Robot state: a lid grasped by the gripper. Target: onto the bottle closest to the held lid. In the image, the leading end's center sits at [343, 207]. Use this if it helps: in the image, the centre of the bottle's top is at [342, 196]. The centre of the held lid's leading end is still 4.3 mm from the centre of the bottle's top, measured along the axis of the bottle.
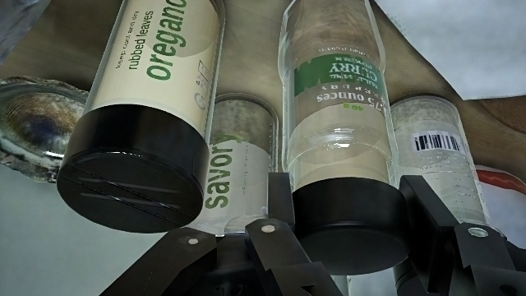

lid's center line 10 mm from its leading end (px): [345, 234]
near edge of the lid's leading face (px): [341, 176]
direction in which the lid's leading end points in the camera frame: [0.03, -0.82, 0.57]
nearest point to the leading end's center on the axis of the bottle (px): [343, 207]
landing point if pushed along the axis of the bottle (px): [342, 196]
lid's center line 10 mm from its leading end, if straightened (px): [346, 233]

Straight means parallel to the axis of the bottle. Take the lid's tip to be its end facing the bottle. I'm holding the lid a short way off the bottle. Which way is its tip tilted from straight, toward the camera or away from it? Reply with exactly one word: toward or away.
toward

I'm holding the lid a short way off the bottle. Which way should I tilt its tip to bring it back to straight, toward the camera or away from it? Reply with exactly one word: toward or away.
away
